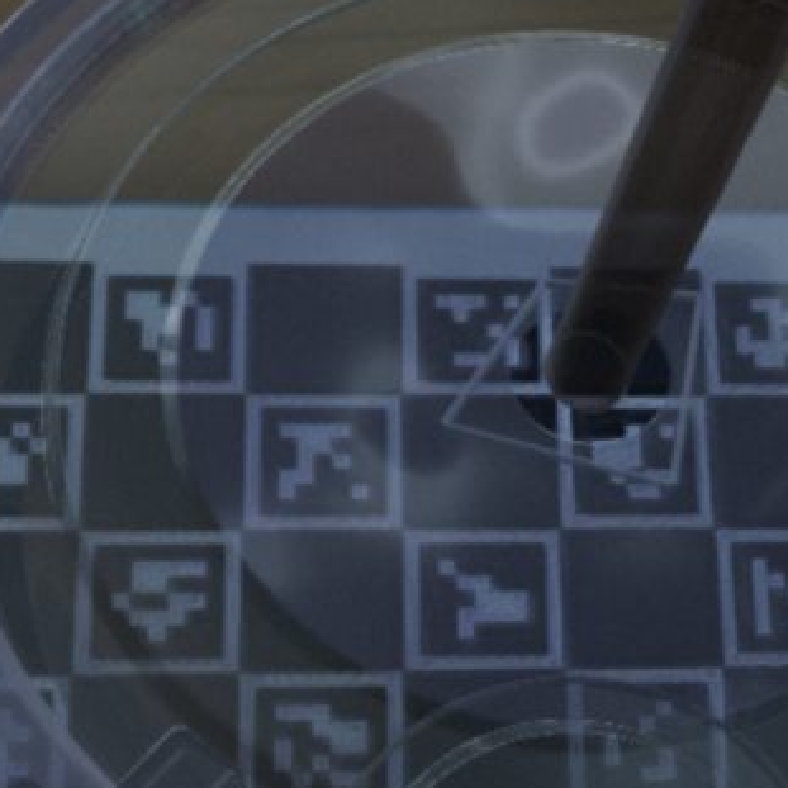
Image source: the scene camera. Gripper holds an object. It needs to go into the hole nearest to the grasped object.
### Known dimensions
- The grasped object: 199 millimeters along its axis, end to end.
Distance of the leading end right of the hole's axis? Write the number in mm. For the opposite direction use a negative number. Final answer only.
-0.1
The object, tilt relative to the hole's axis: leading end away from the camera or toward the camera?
away
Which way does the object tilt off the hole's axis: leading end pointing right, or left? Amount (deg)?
left, 9°
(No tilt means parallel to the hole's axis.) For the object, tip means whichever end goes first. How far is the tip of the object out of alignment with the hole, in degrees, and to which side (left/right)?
9 degrees, left
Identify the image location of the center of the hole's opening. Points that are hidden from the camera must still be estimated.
(586, 386)
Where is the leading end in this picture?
(586, 372)
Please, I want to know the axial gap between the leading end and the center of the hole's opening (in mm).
1.3 mm
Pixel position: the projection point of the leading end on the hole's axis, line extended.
(587, 375)
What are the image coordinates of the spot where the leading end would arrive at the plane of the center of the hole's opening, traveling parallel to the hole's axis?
(585, 383)
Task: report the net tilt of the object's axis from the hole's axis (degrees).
13°
